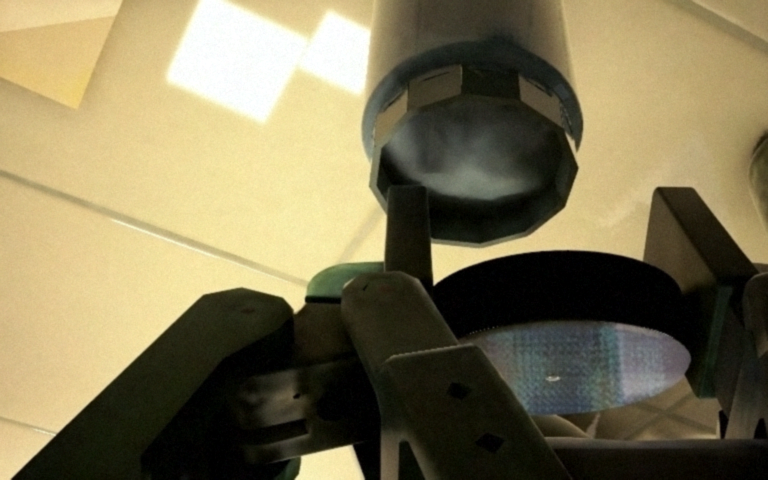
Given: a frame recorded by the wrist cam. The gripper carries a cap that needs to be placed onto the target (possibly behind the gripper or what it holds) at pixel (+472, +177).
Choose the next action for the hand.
Swing the cap's rear end 15° closer to the camera, pivoting on its leading end. Move the cap 11.7 mm left and 10.0 mm closer to the camera. Then guide it straight on.
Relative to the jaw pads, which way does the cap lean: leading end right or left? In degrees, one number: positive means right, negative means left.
0
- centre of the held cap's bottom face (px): [547, 308]
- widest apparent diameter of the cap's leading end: 263 px
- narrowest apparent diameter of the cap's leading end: 105 px
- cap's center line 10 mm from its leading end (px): [552, 363]
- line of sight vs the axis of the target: 42°
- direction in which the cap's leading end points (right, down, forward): [0.02, -0.88, 0.47]
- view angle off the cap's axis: 66°
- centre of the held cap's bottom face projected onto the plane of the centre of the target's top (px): [537, 211]
